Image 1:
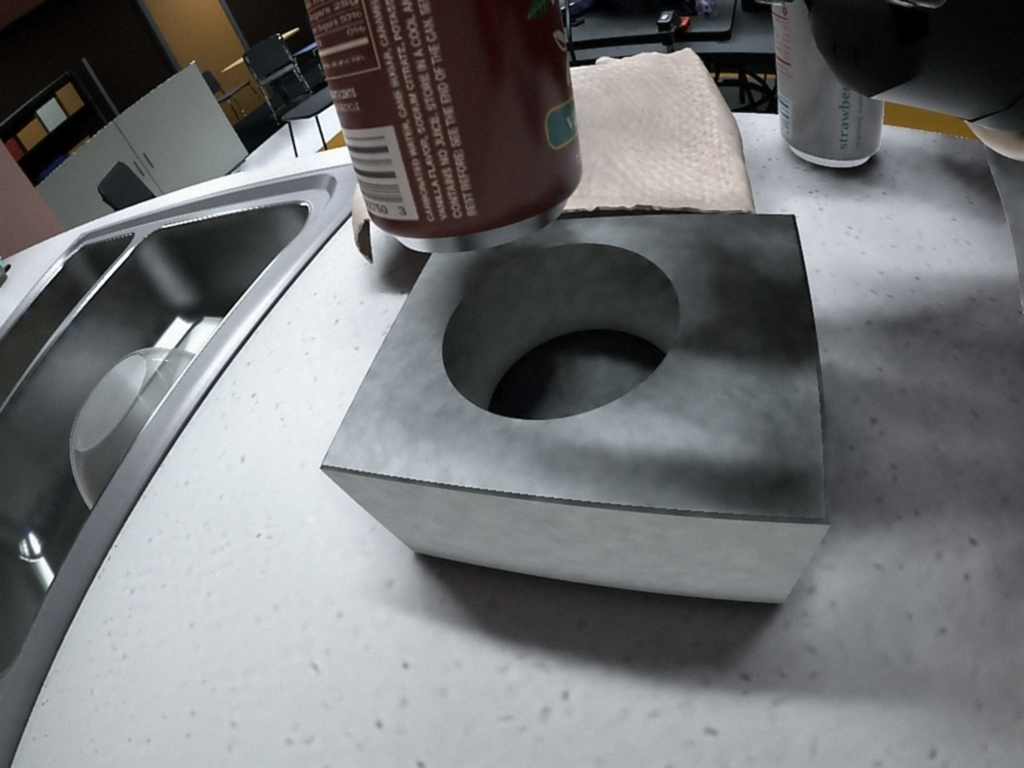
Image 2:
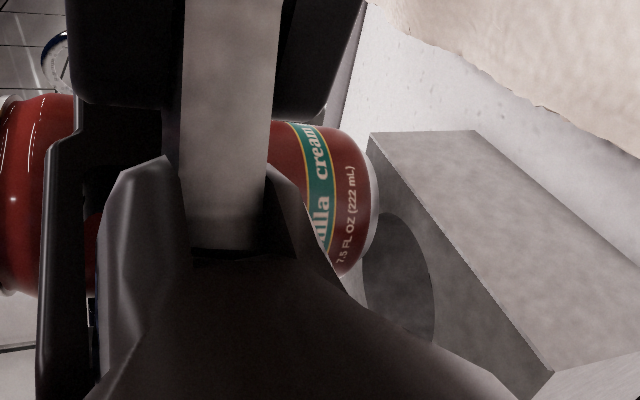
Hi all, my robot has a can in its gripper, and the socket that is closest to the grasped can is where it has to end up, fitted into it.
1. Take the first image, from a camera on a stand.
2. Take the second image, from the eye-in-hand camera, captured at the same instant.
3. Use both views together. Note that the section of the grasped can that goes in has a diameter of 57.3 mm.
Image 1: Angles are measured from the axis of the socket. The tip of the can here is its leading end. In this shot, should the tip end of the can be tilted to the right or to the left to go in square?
It should be tilted to the right.

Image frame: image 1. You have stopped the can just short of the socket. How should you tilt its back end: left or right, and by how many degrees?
Left, 8°

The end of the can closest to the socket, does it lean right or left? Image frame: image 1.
It leans left.

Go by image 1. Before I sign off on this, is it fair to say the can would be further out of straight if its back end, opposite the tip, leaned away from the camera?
Yes

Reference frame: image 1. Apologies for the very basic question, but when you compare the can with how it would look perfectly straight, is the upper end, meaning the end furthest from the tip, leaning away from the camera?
Yes

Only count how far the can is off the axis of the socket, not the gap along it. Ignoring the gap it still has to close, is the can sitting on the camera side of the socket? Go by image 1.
No

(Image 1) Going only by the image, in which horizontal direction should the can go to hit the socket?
Rightward
